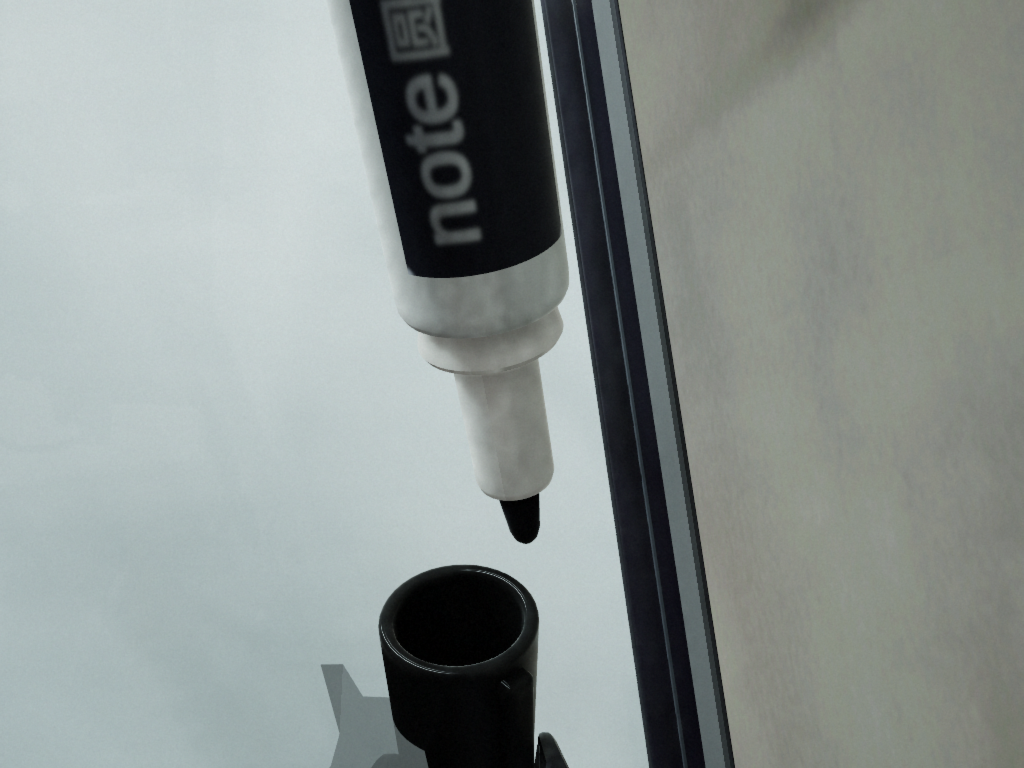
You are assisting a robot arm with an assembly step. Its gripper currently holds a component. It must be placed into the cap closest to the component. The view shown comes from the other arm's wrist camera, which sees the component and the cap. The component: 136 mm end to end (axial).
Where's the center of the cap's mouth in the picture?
[458, 615]
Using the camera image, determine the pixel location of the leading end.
[527, 541]
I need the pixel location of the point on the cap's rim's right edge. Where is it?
[524, 613]
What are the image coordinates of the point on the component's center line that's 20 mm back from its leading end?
[495, 363]
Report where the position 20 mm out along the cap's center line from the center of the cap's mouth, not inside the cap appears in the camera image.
[449, 427]
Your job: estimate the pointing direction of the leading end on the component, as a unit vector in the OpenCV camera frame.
[0.15, 0.85, 0.50]
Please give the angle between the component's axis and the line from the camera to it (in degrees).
52
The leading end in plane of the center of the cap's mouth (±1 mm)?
yes
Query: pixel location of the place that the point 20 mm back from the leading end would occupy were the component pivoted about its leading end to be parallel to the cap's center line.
[526, 362]
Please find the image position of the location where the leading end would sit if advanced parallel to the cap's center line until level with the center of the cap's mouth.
[527, 541]
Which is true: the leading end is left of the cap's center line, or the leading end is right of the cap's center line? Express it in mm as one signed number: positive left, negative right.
-6.5
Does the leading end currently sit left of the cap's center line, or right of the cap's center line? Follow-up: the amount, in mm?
6.5 mm right
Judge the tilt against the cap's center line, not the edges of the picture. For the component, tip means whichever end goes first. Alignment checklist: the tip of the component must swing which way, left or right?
left
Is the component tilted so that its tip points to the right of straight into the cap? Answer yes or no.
yes
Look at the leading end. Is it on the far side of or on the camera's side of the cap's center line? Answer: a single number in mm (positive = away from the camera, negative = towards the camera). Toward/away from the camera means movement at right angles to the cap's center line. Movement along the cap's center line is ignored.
9.9
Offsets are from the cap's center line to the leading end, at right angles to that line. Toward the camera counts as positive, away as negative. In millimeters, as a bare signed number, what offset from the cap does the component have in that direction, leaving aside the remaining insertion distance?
-9.9
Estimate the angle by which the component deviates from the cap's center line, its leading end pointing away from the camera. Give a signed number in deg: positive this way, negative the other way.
-1
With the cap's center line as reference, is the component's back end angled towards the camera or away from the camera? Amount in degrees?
1° away
